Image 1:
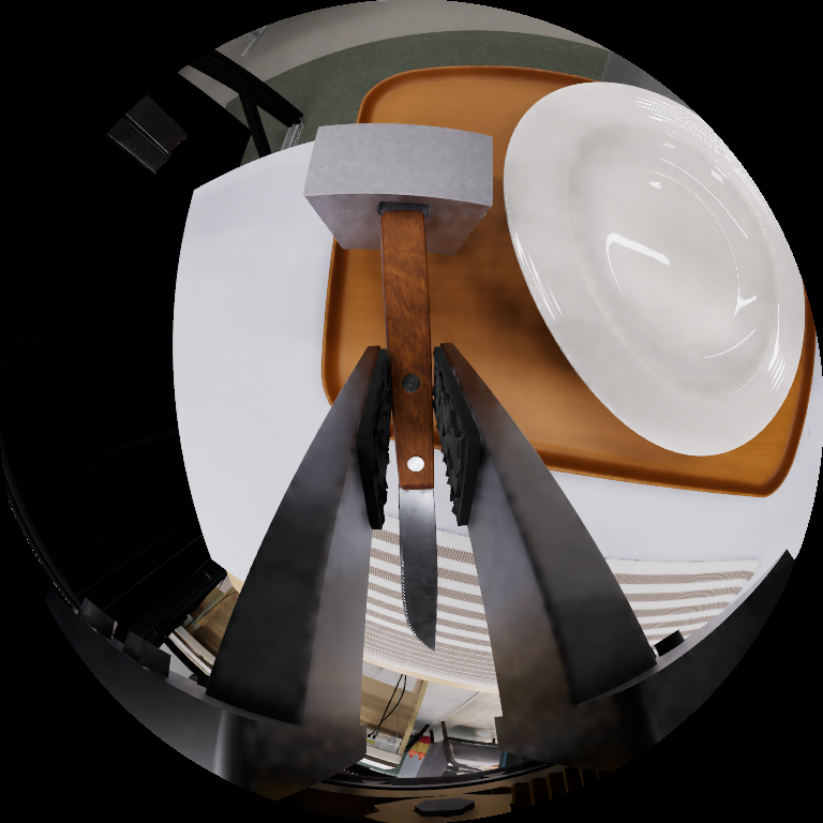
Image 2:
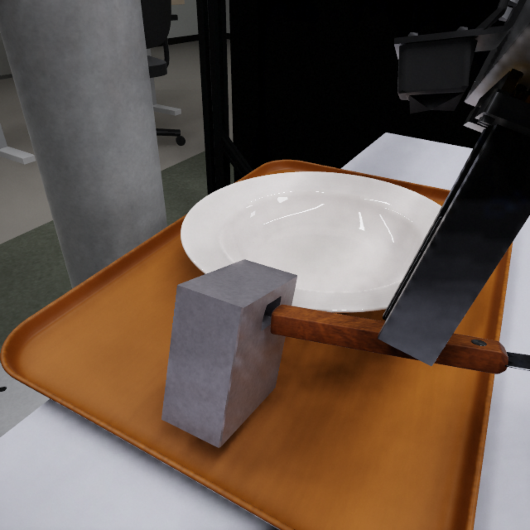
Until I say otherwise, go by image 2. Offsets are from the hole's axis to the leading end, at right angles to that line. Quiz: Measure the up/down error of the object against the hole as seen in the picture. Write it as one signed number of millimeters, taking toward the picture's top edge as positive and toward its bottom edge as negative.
-1.9 mm
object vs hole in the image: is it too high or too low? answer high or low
low
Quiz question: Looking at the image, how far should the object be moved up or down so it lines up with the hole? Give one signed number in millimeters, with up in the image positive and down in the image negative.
+1.9 mm
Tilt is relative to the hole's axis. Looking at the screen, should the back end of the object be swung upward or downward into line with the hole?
downward
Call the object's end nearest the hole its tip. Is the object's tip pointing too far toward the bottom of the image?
Yes
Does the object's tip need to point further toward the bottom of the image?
No
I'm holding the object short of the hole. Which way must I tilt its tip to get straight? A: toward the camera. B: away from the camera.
B
